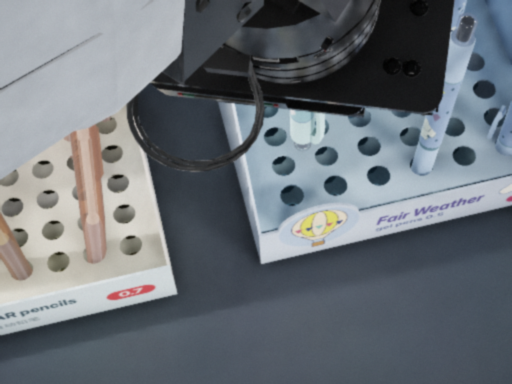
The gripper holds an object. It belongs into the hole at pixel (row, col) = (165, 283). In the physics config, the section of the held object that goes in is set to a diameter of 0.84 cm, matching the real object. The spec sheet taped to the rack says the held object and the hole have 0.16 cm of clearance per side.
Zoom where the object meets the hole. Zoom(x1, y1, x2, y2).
zoom(230, 100, 350, 220)
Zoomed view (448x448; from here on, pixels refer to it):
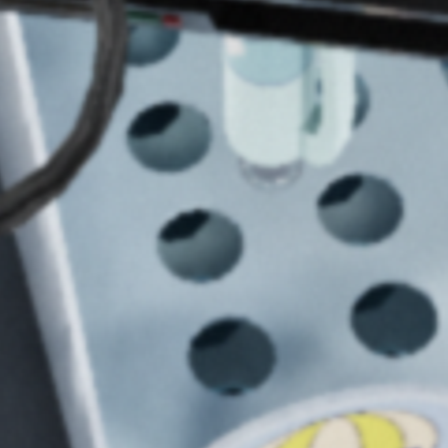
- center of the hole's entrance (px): (199, 244)
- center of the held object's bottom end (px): (271, 166)
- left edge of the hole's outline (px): (155, 245)
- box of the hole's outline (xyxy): [156, 205, 243, 283]
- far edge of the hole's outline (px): (198, 205)
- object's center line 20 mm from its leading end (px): (270, 101)
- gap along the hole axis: 21.9 mm
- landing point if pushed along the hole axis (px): (273, 244)
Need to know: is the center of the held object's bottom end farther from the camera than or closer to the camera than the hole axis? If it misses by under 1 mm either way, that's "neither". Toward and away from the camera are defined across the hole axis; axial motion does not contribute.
neither
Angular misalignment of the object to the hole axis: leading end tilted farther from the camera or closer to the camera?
farther
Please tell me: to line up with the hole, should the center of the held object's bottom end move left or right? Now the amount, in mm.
9.7 mm left
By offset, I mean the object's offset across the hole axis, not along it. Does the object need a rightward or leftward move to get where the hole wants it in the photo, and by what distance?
Leftward, 9.7 mm
